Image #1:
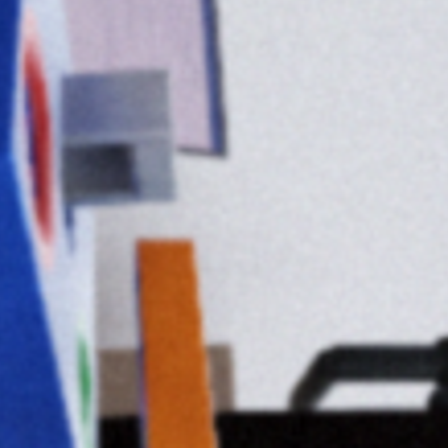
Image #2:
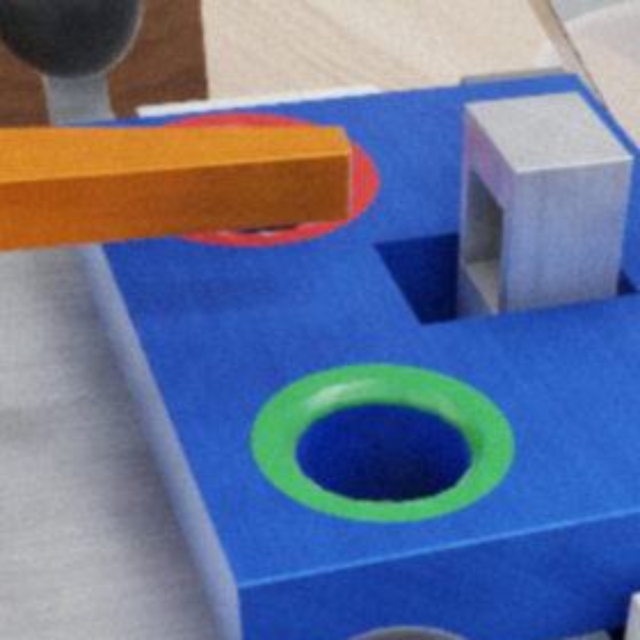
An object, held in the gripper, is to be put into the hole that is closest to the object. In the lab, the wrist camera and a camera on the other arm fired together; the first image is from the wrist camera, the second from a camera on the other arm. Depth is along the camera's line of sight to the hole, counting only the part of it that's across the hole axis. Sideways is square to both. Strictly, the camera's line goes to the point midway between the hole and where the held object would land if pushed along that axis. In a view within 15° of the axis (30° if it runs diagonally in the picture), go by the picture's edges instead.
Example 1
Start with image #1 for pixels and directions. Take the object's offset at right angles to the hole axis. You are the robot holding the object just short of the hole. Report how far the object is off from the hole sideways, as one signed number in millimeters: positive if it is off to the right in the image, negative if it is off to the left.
+10 mm
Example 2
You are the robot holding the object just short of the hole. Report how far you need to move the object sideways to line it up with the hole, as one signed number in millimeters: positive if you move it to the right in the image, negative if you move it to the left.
-10 mm
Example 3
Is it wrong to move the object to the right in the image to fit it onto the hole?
Yes
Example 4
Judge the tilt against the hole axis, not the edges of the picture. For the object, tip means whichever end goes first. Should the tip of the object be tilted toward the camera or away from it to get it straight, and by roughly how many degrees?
Toward the camera, 2°
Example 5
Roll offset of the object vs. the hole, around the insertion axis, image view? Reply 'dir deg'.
cw 6
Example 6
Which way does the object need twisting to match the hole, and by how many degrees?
Counterclockwise, 6°
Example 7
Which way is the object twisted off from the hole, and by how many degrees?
Clockwise, 6°
